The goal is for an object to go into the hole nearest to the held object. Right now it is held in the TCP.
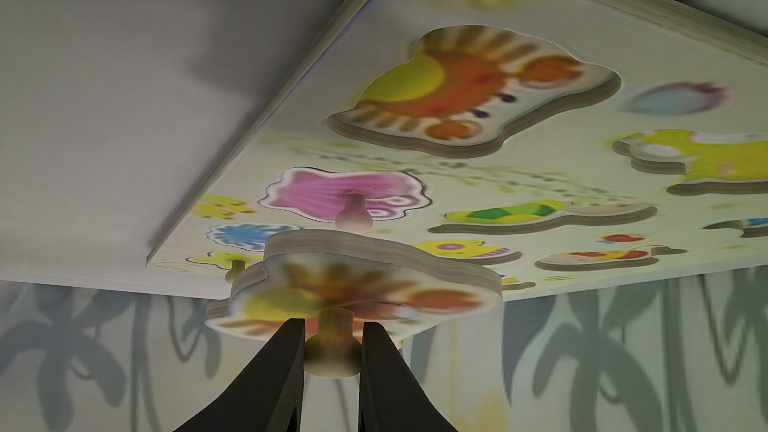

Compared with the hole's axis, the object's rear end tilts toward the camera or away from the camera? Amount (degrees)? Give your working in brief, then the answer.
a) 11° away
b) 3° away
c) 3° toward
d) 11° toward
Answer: If it were straight, the object would be seen about 83° from end-on
It's seen about 72° from end-on
Its rear end leans 83 - 72 = 11° toward the camera, so its leading end points away from the camera
Answer: d
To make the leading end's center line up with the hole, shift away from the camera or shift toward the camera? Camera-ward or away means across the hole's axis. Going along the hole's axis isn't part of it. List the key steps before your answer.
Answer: Leading end at (344,296), hole at (462,107)
Gap along the axis ≈ 41.3 mm
Pushed straight in, it lands at (355,99)
Its miss has a component of 5.4 px toward the camera
Scale that way ≈ 2.0 px/mm
Offset = 5.4 / 2.0 = 2.7 mm
Answer: Away
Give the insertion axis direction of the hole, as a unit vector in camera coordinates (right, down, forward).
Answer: [0.04, -0.97, 0.25]
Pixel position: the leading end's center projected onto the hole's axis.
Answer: (460,303)
